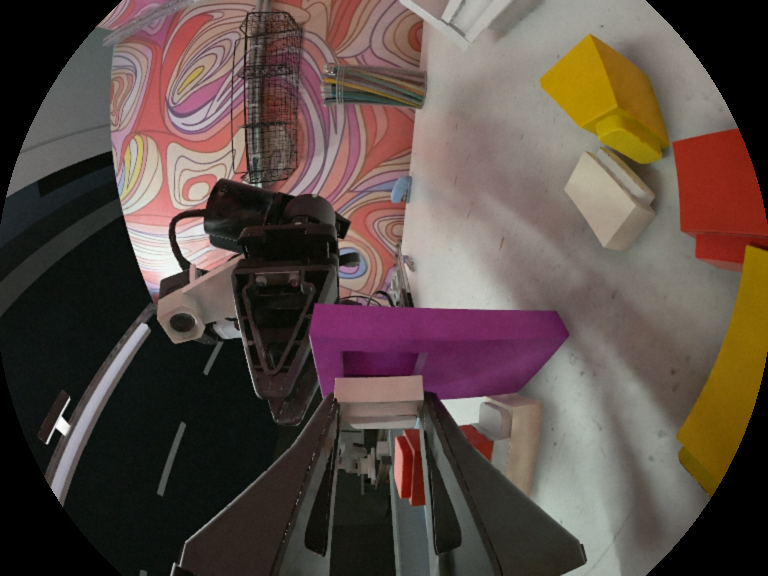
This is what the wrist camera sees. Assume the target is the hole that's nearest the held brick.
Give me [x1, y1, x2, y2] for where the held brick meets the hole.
[320, 320, 490, 490]
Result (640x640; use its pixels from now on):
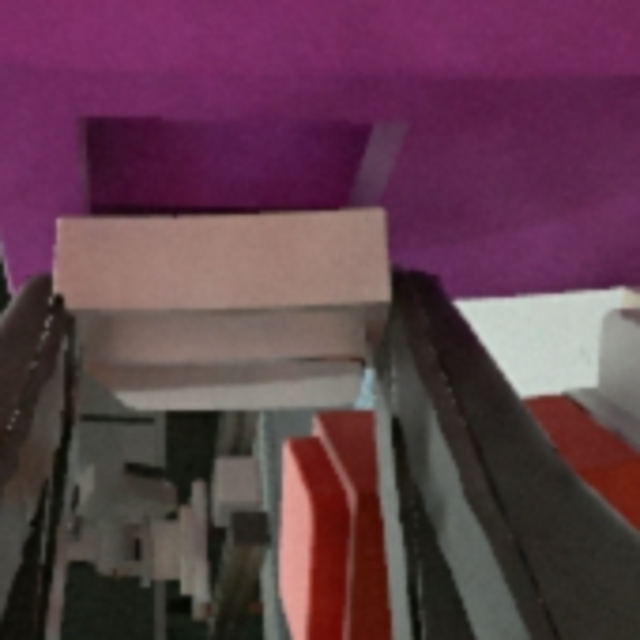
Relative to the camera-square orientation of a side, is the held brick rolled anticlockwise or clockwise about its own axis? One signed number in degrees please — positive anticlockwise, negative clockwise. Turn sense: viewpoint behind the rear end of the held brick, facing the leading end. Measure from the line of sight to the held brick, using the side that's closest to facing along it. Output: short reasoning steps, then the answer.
Across its leading end, its midline runs from [89, 265] to [376, 257]
Square to the camera, that would run from [88, 262] to [375, 260]
So it's rolled about 4° anticlockwise
=> 4
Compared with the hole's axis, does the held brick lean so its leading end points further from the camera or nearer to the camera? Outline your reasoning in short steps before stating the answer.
Leading end at [231, 263]
10 mm back along its center line: [232, 350]
If it were straight, that would be at [234, 347]
The difference has a component of 4.5 px further from the camera
At about 3.26 px/mm, that's 4.5 / 3.26 = 1.4 mm
Its rear end leans asin(1.4 / 10) = 8° that way, so its leading end points nearer to the camera
=> Nearer
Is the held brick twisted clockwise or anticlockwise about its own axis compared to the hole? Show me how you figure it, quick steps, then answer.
Across its leading end, its midline runs from [89, 265] to [376, 257]
Matched to the hole, that would run from [86, 258] to [373, 264]
So it's rolled about 10° anticlockwise
=> Anticlockwise
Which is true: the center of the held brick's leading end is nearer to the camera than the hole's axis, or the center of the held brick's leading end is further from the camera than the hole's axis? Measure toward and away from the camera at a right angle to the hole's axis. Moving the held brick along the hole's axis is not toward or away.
Further
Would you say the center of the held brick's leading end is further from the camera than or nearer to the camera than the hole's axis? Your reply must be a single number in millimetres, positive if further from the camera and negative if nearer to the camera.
2.9
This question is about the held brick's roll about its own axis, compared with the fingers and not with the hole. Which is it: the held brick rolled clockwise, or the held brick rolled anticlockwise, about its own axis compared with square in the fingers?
Anticlockwise
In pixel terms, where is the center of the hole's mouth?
[231, 202]
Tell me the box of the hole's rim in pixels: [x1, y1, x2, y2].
[75, 114, 410, 266]
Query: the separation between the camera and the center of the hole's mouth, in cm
11.3 cm
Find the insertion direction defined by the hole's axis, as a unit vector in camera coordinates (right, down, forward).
[-0.03, -0.68, 0.74]
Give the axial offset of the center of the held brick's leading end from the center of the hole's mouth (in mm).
6.2 mm
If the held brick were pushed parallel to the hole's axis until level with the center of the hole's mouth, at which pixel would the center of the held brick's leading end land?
[230, 215]
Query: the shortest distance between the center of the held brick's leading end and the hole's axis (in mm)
2.9 mm
